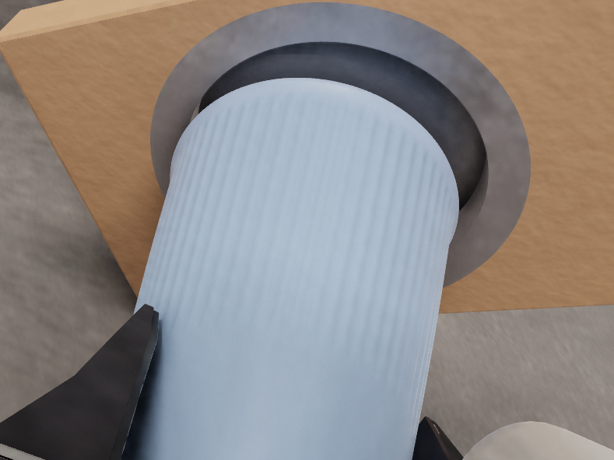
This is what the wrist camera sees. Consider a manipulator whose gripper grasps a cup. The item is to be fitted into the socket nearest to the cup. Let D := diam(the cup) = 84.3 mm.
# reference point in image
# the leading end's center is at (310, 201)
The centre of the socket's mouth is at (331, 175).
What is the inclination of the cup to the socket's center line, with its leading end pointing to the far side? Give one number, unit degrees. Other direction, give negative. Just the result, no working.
1
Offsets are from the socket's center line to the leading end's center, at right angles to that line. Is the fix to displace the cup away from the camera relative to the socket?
No
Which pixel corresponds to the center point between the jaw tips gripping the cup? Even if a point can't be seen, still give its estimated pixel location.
(281, 384)
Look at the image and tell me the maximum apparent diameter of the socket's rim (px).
305
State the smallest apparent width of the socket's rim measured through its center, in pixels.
236
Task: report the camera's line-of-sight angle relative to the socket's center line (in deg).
39
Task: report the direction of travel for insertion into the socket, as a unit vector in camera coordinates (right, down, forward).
[0.20, -0.61, 0.77]
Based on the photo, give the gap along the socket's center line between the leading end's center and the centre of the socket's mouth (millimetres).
3.2
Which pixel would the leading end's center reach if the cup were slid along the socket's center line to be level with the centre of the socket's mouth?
(311, 194)
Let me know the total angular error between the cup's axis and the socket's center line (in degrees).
1
